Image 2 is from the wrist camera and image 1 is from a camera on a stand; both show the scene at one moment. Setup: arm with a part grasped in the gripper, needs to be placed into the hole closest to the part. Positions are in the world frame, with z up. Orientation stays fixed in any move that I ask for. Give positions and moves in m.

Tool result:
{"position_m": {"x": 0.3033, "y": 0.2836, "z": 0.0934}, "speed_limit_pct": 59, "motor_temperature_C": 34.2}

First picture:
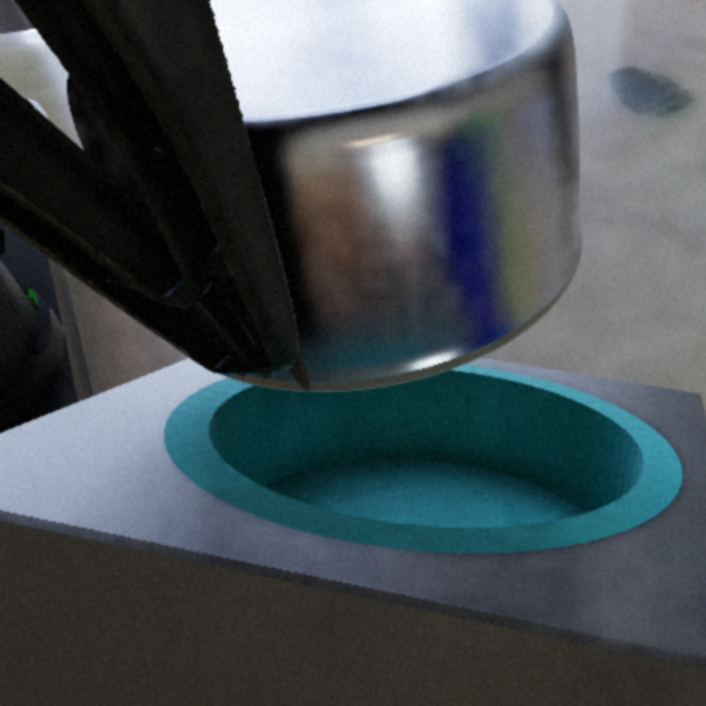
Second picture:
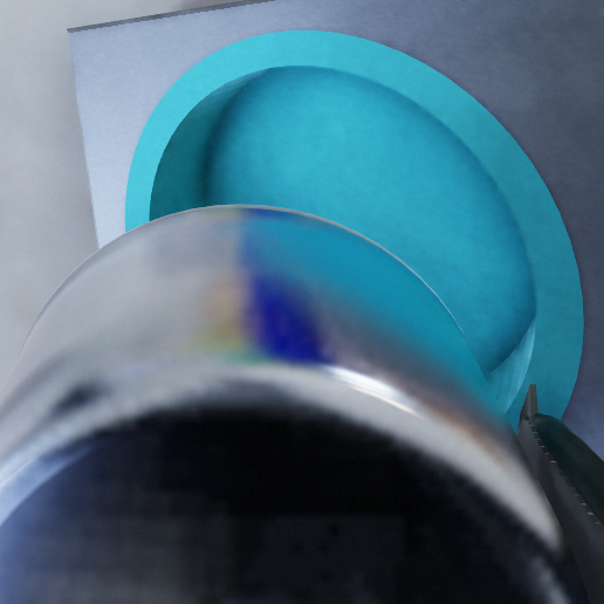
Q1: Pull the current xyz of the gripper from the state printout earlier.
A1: {"x": 0.3033, "y": 0.2836, "z": 0.0934}

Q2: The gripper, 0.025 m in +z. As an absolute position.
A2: {"x": 0.3033, "y": 0.2836, "z": 0.1184}
